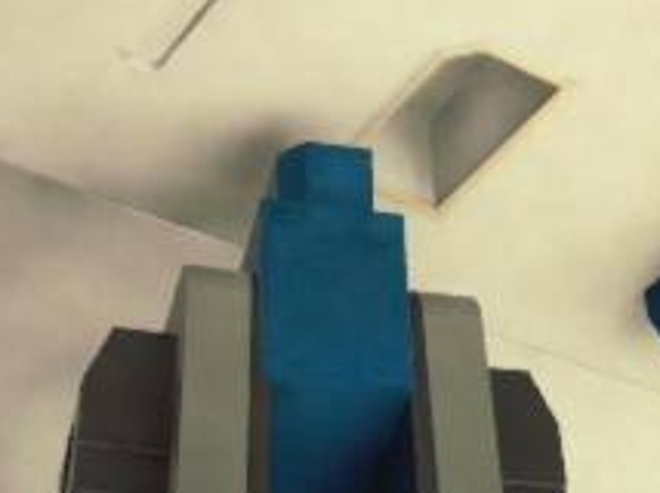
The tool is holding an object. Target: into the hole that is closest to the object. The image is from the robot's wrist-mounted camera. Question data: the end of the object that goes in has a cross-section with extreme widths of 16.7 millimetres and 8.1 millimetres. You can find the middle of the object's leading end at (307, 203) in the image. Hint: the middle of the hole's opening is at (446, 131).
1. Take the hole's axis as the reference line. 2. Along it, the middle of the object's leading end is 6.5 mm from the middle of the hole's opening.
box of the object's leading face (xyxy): [252, 142, 369, 264]
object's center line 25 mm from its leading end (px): (310, 444)
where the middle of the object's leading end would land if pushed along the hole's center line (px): (305, 148)
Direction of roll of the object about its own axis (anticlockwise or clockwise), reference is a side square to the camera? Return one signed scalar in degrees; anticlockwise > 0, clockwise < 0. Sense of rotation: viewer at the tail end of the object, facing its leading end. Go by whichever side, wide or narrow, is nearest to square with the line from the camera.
-13
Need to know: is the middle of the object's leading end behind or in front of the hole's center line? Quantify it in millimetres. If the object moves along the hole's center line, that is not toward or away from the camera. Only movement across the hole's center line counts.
behind, 1 mm
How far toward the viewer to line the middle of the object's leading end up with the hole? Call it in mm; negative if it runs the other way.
+1
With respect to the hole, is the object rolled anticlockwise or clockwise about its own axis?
anticlockwise
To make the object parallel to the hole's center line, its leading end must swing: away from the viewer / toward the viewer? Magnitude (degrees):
0 degrees
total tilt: 1 degree
